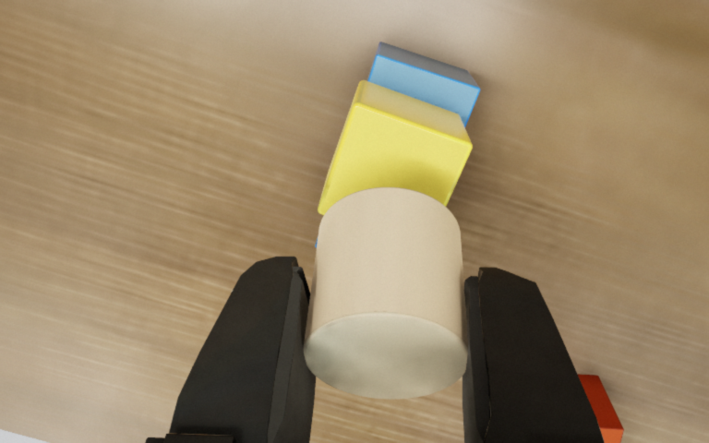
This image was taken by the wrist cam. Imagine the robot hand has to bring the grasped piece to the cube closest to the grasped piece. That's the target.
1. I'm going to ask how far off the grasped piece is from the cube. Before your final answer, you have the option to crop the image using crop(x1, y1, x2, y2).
crop(220, 30, 590, 400)
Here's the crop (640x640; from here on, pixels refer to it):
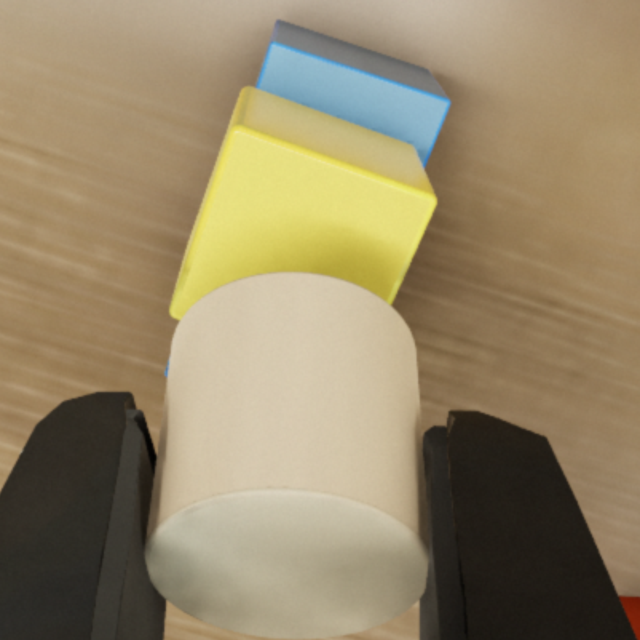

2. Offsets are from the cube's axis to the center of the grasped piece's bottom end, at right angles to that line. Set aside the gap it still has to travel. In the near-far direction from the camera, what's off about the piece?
It's too far from the camera.

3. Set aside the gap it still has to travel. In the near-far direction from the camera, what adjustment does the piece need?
Move it nearer the camera.

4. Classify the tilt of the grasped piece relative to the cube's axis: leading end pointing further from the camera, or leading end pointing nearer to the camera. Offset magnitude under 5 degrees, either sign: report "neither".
nearer

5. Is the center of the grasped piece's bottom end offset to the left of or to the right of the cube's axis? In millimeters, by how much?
left, 0.5 mm

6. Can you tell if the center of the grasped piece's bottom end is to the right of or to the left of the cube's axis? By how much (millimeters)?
left, 0.5 mm
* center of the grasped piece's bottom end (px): [292, 357]
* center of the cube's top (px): [298, 259]
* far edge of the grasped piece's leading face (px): [291, 431]
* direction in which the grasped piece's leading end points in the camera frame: [0.07, -0.73, 0.68]
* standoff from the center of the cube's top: 17.2 mm
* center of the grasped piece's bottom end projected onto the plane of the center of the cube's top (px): [294, 304]
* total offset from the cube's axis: 6.6 mm
